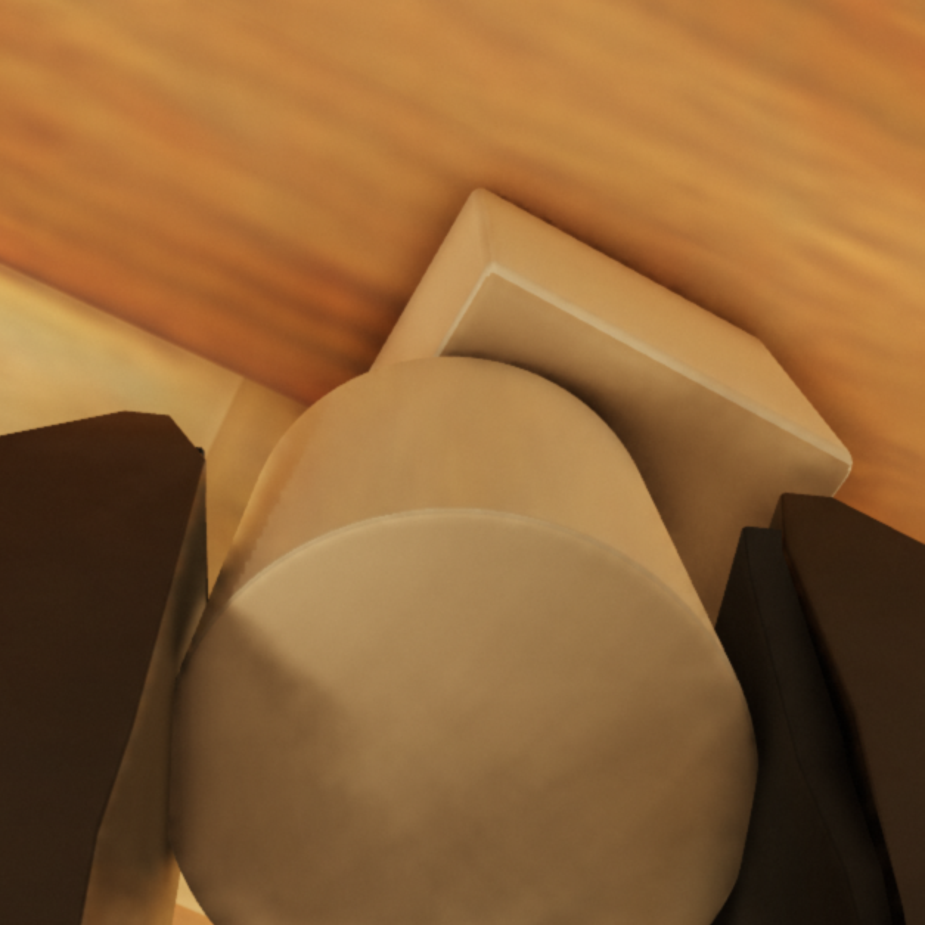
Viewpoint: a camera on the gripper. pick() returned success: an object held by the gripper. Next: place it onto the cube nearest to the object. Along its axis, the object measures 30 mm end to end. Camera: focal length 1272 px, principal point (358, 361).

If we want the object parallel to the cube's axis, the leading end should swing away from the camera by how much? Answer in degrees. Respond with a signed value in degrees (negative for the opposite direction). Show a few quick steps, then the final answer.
Leading end at (448, 553)
20 mm back along its center line: (451, 692)
If it were straight, that would be at (452, 719)
The difference has a component of 26.2 px towards the camera
At about 15.5 px/mm, that's 26.2 / 15.5 = 1.7 mm
Its back end leans asin(1.7 / 20) = 5° that way, so its leading end points away from the camera
Final answer: -5
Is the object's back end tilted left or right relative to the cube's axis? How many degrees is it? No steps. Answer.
Right, 1 deg
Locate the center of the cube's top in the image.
(567, 533)
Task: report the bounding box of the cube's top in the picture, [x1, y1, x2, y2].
[289, 260, 864, 771]
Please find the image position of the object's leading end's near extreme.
(422, 356)
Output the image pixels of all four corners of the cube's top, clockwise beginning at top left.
(488, 260), (864, 464), (636, 771), (289, 598)
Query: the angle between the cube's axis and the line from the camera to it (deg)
27 deg
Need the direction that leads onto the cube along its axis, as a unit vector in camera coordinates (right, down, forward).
[0.06, -0.32, 0.95]
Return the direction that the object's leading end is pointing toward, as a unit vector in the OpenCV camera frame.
[0.06, -0.24, 0.97]
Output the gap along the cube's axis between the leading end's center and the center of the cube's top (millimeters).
2.3 mm
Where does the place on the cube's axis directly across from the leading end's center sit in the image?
(570, 547)
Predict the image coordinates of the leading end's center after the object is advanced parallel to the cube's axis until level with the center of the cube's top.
(448, 539)
